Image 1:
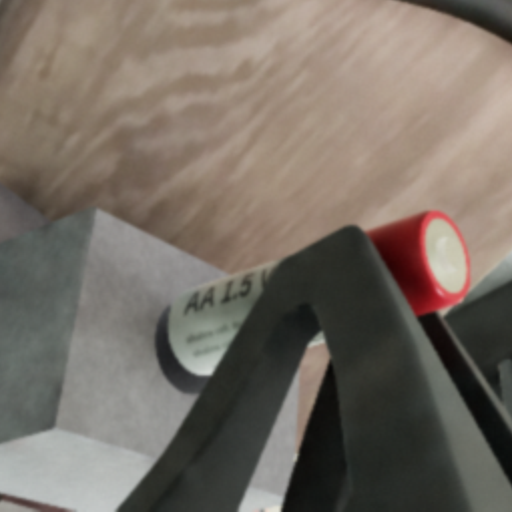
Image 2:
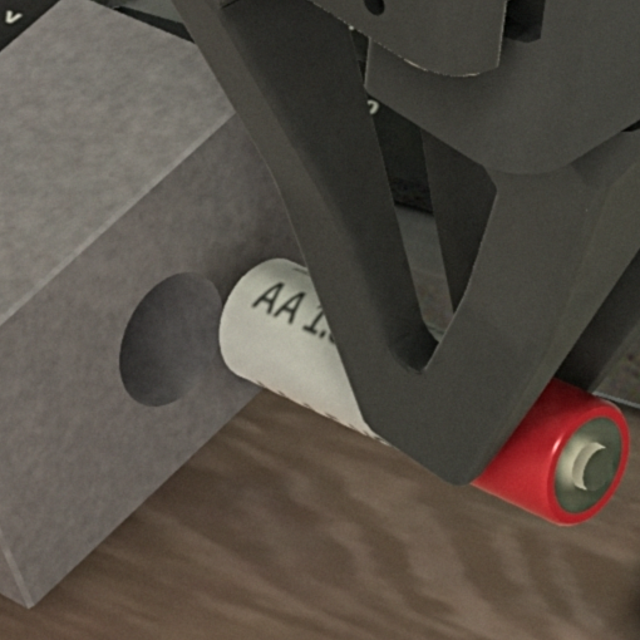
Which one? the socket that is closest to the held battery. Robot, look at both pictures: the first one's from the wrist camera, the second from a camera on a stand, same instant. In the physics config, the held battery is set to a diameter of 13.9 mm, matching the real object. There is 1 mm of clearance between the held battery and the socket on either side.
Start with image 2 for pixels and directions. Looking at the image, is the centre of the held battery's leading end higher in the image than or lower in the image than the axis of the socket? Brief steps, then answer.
Leading end at (260, 316), socket at (171, 339)
Gap along the axis ≈ 8.4 mm
Pushed straight in, it lands at (208, 291)
Its miss has a component of 59.0 px toward the top of the picture
Scale that way ≈ 8.88 px/mm
Offset = 59.0 / 8.88 = 6.6 mm
Answer: higher
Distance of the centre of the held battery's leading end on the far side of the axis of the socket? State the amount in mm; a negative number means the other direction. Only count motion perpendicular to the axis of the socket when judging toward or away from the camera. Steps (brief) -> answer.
Image 2: leading end at (260, 316), socket at (171, 339)
Image 1: leading end at (196, 332), socket at (189, 346)
Let g be the gap along the axis, d the offset away from image 2's camera, and s the offset downward in image 2
s ≈ -6.6 mm
In image 2 it looks 7.8 mm out along the axis: 0.76 g + 0.65 d + 0.01 s = 7.8
In image 1 it looks -1.8 mm across the axis (down is positive): -1.0 d - 0.06 s = -1.8
Solving: g = 8.5 mm, d = 2.2 mm
Answer: 2.2
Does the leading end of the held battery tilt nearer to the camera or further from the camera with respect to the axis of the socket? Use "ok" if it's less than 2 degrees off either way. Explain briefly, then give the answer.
If it were straight, the held battery would be seen about 50° from end-on
It's seen about 51° from end-on
Its rear end leans 51 - 50 = 1° further from the camera, so its leading end points nearer to the camera
Answer: ok
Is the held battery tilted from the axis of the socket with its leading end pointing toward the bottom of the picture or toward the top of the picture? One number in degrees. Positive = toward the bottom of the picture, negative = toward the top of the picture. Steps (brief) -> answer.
Leading end at (260, 316)
50 mm back along its center line: (597, 469)
If it were straight, that would be at (595, 473)
The difference has a component of 4.5 px toward the top of the picture
At about 9.62 px/mm, that's 4.5 / 9.62 = 0.5 mm
Its rear end leans asin(0.5 / 50) = 1° that way, so its leading end points toward the bottom of the picture
Answer: 1
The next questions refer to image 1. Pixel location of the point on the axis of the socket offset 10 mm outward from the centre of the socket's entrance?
(233, 333)
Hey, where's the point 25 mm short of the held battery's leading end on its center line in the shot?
(316, 295)
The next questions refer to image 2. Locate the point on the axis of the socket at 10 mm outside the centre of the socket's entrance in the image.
(233, 369)
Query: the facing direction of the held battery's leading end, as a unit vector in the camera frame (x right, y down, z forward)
[-0.70, -0.28, 0.66]
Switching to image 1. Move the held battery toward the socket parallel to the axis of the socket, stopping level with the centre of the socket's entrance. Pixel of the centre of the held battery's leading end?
(159, 343)
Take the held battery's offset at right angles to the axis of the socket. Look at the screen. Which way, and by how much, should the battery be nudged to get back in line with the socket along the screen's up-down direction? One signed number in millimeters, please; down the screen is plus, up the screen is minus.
+1.8 mm
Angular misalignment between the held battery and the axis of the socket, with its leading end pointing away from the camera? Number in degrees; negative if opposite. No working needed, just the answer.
1
